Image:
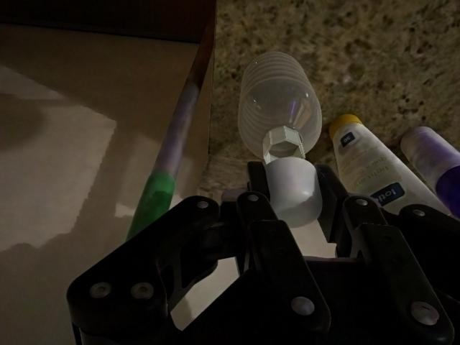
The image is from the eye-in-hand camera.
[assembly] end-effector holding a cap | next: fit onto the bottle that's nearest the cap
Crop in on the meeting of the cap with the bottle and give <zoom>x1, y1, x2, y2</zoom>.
<zoom>220, 130, 350, 260</zoom>
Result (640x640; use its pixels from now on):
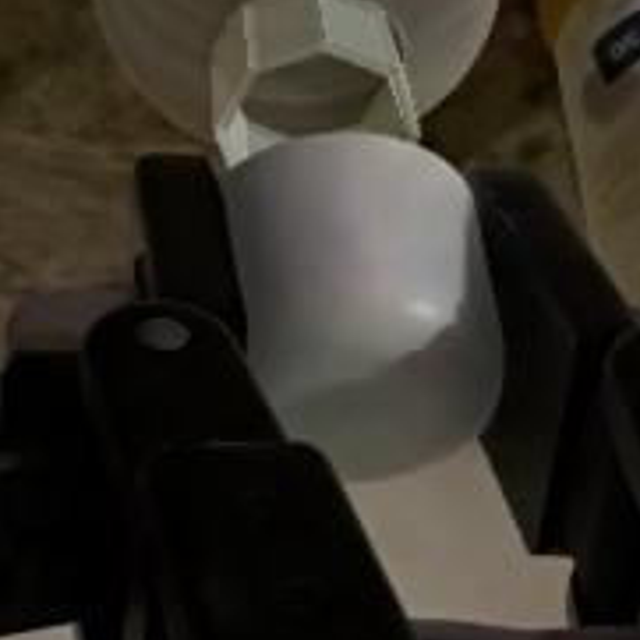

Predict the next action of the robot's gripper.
Swing the cap's back end 16 degrees to the near side, pivoting on its leading end. Shift the cap 1.8 mm to the far side. Then slide it straight on.
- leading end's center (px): [332, 235]
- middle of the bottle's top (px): [316, 134]
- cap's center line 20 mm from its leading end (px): [355, 392]
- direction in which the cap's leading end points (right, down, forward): [0.01, -0.70, 0.71]
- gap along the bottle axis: 26.1 mm
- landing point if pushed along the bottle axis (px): [315, 120]
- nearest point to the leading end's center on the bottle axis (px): [334, 250]
